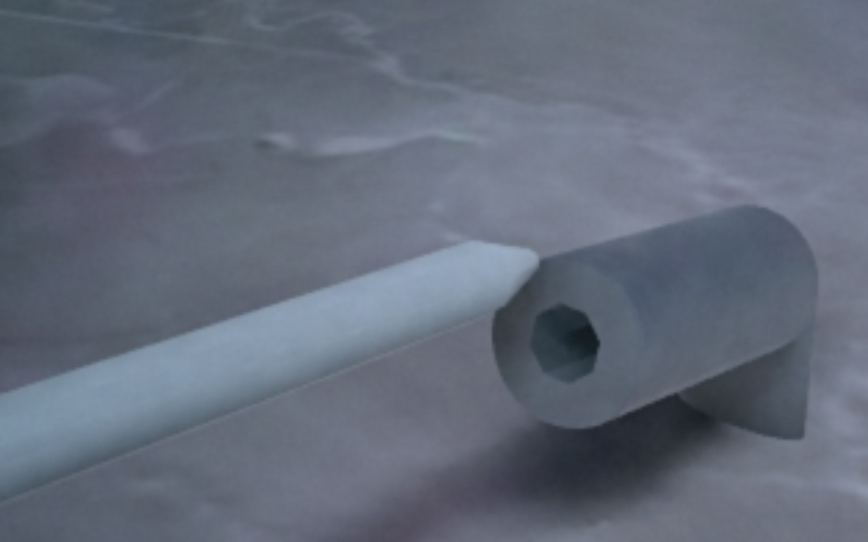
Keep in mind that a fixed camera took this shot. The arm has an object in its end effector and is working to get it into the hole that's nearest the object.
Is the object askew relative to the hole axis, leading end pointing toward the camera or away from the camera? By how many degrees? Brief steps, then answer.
Leading end at (530,260)
50 mm back along its center line: (104,412)
If it were straight, that would be at (106,374)
The difference has a component of 14.1 px away from the camera
At about 11.56 px/mm, that's 14.1 / 11.56 = 1.2 mm
Its tail end leans asin(1.2 / 50) = 1° that way, so its leading end points toward the camera
=> toward, 1 deg
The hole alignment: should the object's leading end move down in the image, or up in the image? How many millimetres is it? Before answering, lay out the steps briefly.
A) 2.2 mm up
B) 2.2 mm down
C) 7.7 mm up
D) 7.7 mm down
Leading end at (530,260), hole at (564,343)
Gap along the axis ≈ 2.0 mm
Pushed straight in, it lands at (543,256)
Its miss has a component of 89.4 px up in the image
Scale that way ≈ 11.6 px/mm
Offset = 89.4 / 11.6 = 7.7 mm
=> D
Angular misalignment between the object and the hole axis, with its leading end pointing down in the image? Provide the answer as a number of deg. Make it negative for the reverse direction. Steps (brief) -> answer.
Leading end at (530,260)
50 mm back along its center line: (104,412)
If it were straight, that would be at (106,374)
The difference has a component of 35.4 px down in the image
At about 15.7 px/mm, that's 35.4 / 15.7 = 2.3 mm
Its tail end leans asin(2.3 / 50) = 3° that way, so its leading end points up in the image
=> -3
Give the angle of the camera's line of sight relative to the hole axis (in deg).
34 deg
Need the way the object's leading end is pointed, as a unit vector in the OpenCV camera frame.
[0.45, -0.18, 0.88]
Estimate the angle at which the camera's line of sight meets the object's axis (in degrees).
35 deg
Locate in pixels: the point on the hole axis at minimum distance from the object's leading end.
(552,347)
